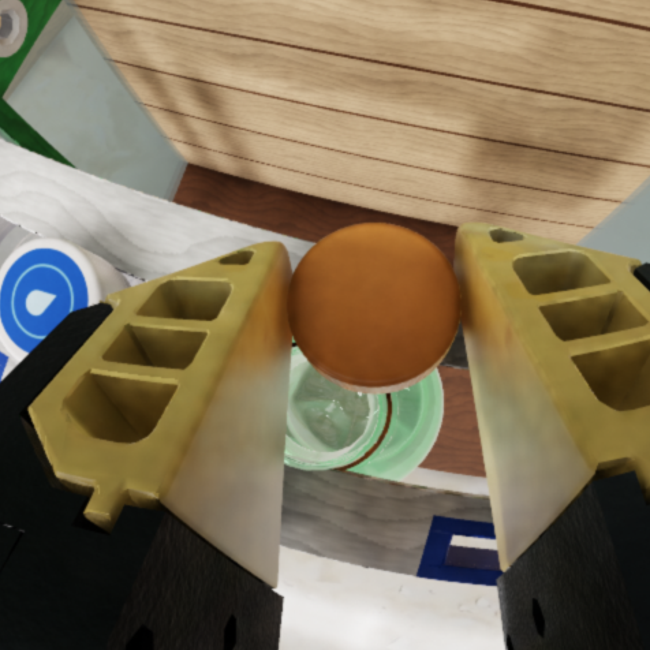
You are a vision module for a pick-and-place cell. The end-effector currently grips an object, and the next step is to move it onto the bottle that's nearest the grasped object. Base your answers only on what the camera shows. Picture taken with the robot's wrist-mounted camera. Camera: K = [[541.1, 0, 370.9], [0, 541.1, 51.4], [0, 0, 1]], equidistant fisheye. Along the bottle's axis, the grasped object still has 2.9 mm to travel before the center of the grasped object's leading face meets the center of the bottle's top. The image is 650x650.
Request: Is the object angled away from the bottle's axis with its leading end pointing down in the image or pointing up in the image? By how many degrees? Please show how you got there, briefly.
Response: Leading end at (375,315)
10 mm back along its center line: (374,303)
If it were straight, that would be at (373,308)
The difference has a component of 4.6 px up in the image
At about 5.67 px/mm, that's 4.6 / 5.67 = 0.8 mm
Its rear end leans asin(0.8 / 10) = 5° that way, so its leading end points down in the image
Final answer: Down, 5°
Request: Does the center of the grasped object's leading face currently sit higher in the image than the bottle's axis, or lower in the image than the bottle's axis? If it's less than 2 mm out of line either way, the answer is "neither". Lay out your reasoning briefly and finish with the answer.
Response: Leading end at (375,315), bottle at (310,408)
Gap along the axis ≈ 2.9 mm
Pushed straight on, it lands at (375,317)
Its miss has a component of 91.8 px up in the image
Scale that way ≈ 5.07 px/mm
Offset = 91.8 / 5.07 = 18.1 mm
Final answer: Higher
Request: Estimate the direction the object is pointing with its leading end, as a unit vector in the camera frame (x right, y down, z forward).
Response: [0.03, 0.64, 0.77]
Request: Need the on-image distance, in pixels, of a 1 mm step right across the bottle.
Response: 5.4
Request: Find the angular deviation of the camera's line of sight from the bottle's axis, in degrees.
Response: 8°
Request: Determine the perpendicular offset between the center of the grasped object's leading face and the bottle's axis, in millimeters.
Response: 21.7 mm
